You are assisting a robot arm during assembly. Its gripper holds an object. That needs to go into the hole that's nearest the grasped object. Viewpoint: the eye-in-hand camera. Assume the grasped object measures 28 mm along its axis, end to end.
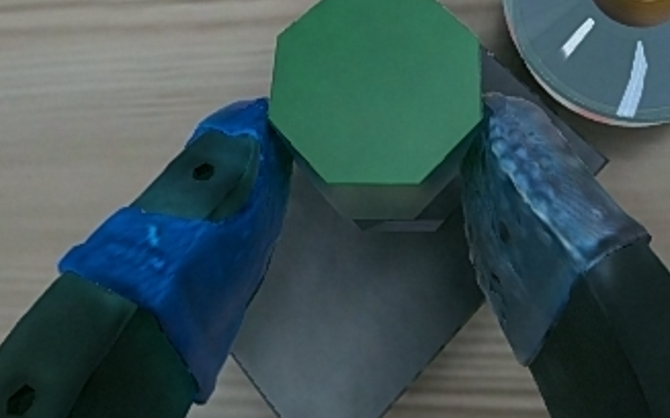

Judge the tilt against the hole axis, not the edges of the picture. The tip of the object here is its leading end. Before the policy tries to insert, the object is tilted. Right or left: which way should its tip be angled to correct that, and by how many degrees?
Right, 14 degrees

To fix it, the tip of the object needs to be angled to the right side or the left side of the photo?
It needs to be angled to the right side.

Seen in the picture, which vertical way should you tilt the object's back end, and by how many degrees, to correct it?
Down, 13°

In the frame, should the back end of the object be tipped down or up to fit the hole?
down
